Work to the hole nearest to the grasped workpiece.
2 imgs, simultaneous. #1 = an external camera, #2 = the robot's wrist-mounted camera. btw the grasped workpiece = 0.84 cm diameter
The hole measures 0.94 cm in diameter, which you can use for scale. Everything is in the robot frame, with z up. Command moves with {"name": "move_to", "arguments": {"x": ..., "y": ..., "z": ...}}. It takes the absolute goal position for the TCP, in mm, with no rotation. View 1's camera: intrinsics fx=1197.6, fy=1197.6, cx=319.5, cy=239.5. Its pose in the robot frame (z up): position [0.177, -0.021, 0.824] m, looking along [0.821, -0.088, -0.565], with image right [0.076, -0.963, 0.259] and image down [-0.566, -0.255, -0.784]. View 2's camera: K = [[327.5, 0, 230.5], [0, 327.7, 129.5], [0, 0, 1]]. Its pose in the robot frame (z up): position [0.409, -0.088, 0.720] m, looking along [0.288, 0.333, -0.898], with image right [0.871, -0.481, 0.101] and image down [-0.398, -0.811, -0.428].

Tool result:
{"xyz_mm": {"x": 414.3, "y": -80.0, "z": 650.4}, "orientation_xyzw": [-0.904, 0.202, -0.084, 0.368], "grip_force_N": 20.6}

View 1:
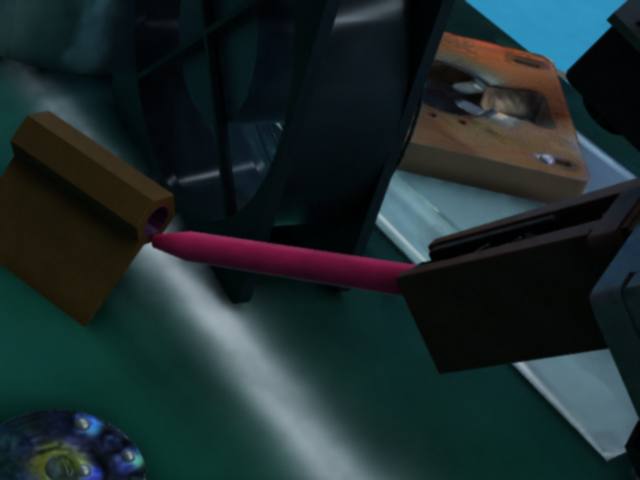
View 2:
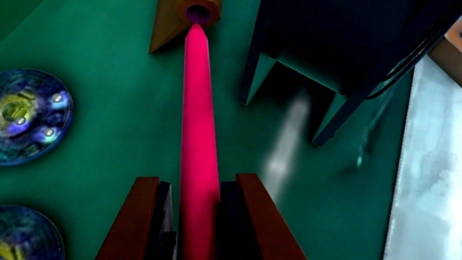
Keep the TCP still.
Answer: {"name": "move_to", "arguments": {"x": 414.3, "y": -80.0, "z": 650.4}}
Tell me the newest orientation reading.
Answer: [-0.904, 0.202, -0.084, 0.368]
